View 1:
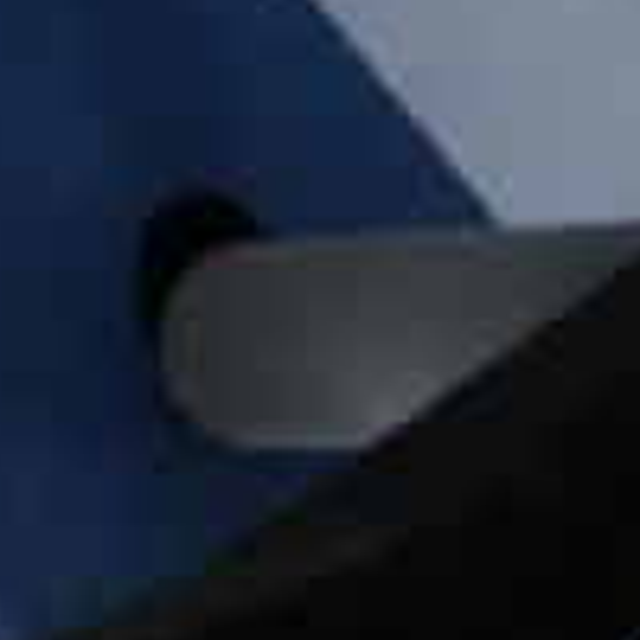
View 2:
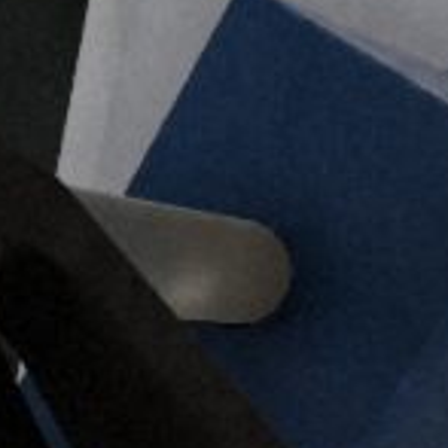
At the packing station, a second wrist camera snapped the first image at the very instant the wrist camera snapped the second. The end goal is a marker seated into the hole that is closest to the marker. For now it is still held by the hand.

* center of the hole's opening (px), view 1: [214, 296]
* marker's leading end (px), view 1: [229, 344]
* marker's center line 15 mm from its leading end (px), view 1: [463, 339]
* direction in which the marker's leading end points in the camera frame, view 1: [-0.65, -0.02, 0.76]
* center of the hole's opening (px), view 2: [235, 275]
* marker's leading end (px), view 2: [249, 272]
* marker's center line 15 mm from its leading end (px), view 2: [151, 259]
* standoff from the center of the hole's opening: 0.8 mm
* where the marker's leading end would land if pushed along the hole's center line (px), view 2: [255, 274]
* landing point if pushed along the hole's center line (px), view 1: [217, 347]
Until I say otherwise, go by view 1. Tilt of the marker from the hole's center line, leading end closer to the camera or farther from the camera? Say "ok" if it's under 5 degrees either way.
farther
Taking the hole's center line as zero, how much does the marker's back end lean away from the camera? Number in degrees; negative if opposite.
-7
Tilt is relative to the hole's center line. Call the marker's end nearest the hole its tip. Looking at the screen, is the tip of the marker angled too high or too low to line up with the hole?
Too high
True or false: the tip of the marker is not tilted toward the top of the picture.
False
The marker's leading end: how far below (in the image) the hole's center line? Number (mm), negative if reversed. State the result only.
2.3
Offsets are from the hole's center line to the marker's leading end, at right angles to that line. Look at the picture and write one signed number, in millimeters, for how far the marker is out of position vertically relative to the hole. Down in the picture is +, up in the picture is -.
+2.3 mm
